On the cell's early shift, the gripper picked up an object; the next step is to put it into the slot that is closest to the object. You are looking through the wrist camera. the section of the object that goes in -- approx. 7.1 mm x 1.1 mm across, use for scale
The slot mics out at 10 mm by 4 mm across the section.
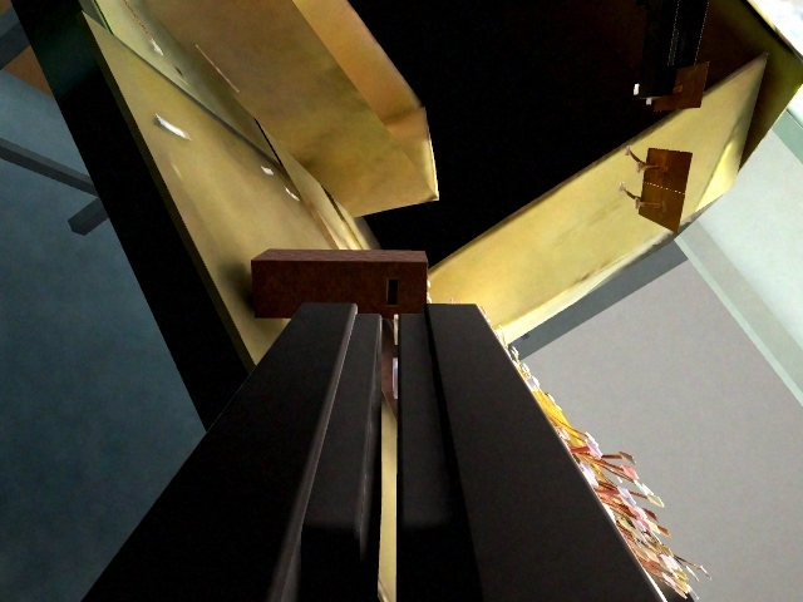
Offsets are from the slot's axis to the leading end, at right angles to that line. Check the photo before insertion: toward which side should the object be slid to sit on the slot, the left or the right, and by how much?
The left, 2 mm

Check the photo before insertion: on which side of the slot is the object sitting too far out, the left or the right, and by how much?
The right, 2 mm

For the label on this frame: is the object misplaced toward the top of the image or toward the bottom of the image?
Top

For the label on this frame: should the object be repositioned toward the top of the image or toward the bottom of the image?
Bottom
